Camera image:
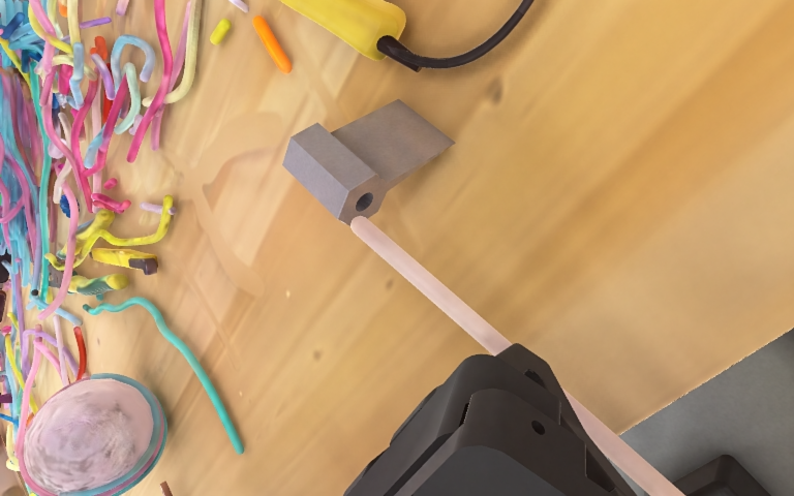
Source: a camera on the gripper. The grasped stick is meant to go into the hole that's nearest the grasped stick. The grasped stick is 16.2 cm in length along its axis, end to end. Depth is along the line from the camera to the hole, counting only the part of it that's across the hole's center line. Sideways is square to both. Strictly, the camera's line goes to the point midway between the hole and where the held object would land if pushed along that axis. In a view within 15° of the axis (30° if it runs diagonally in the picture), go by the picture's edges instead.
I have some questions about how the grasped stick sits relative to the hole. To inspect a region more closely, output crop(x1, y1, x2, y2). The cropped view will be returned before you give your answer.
crop(300, 150, 420, 270)
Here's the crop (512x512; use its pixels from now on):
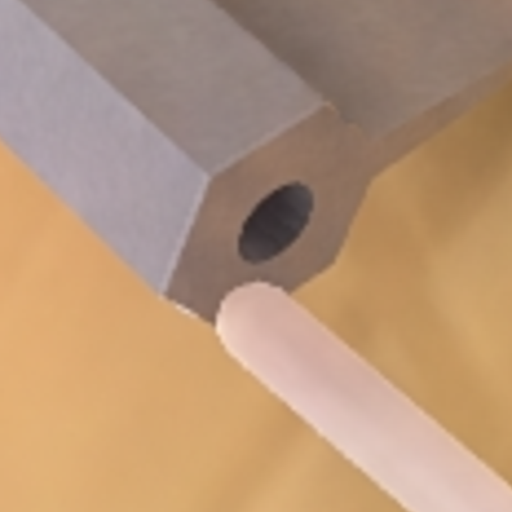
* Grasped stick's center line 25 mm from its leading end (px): (425, 470)
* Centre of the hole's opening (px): (276, 223)
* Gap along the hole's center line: 4 mm
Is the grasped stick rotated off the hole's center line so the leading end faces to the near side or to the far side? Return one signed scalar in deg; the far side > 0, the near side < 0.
-11
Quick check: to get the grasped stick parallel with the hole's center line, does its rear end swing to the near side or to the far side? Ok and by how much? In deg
Near side, 11°
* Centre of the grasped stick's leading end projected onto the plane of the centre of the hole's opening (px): (202, 272)
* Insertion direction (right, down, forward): [-0.66, -0.62, 0.43]
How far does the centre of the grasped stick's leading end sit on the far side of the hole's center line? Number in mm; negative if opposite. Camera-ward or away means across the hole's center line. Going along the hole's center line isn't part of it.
-4
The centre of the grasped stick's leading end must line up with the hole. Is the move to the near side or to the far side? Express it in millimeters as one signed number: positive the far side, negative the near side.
4
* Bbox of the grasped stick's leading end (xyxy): [206, 272, 254, 325]
